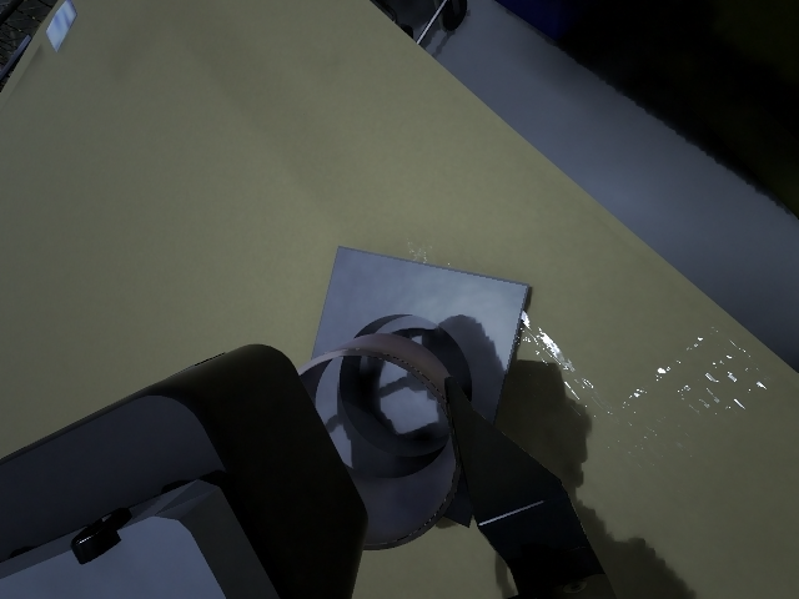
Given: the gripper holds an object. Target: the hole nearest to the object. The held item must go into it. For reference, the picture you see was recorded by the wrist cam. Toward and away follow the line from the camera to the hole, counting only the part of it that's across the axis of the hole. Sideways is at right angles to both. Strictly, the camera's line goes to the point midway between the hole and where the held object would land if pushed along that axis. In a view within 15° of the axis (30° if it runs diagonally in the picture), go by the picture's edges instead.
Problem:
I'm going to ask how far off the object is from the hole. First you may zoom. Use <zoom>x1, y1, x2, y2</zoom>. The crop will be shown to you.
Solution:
<zoom>180, 230, 540, 590</zoom>
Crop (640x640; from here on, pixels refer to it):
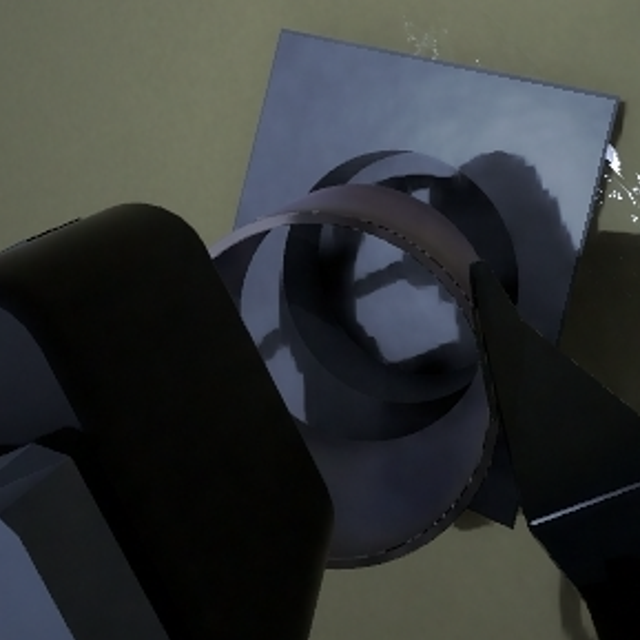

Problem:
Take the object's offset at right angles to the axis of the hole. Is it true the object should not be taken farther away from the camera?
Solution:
Yes

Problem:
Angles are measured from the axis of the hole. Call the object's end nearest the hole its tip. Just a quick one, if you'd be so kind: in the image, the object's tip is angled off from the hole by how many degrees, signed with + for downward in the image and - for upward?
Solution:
-10°

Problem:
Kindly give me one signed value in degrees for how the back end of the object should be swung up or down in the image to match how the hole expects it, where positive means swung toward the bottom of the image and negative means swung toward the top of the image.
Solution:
-10°

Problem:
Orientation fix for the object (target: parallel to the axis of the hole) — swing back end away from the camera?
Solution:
yes

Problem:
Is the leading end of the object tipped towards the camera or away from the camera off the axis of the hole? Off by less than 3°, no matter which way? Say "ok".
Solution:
away

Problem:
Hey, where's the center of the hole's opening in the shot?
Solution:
(392, 274)

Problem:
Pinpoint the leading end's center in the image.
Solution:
(360, 317)

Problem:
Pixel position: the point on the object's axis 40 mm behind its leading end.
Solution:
(326, 376)

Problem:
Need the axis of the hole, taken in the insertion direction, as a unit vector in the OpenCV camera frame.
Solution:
[0.33, 0.07, 0.94]

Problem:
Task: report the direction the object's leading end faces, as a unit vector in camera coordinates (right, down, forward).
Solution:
[0.15, -0.03, 0.99]

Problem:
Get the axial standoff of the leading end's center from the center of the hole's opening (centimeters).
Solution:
1.82 cm

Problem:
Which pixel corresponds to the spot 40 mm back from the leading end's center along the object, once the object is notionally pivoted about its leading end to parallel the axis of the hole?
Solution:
(298, 356)

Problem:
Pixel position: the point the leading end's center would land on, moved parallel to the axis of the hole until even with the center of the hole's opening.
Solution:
(380, 304)
